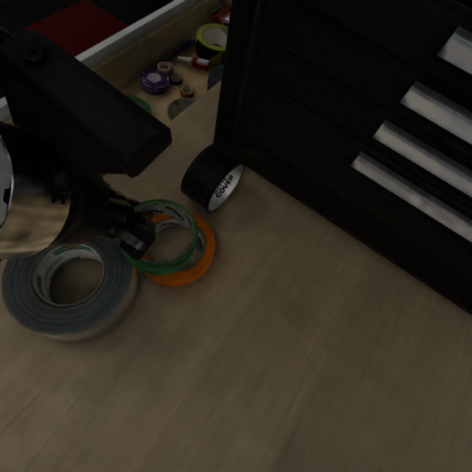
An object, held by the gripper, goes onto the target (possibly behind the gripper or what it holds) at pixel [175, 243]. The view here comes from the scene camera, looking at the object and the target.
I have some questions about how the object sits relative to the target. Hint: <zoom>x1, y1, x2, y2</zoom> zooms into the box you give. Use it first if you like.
<zoom>40, 140, 260, 360</zoom>
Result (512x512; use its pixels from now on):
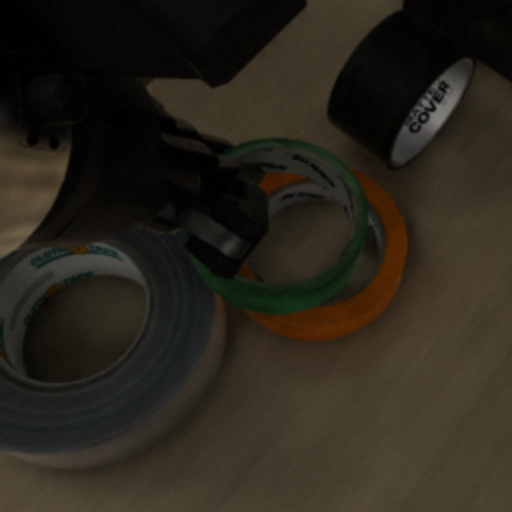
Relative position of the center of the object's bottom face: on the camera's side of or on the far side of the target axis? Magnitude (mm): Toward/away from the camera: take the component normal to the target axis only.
9.8 mm to the camera's side
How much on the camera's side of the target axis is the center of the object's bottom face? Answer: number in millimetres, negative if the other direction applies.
9.8
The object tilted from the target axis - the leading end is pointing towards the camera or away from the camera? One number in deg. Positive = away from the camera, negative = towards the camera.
-1
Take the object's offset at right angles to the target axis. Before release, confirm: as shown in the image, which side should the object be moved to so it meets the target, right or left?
Right
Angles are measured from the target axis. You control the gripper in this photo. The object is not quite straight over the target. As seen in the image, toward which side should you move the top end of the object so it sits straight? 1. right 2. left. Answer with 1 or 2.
2
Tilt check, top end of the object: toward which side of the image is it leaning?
Right
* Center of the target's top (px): (315, 239)
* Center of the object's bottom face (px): (278, 234)
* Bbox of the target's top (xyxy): [220, 160, 407, 328]
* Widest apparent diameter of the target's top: 187 px
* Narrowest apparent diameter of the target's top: 168 px
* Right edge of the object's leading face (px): (363, 229)
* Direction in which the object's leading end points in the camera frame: [-0.21, 0.45, 0.87]
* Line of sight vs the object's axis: 26 degrees
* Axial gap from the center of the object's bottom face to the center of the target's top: 33.3 mm
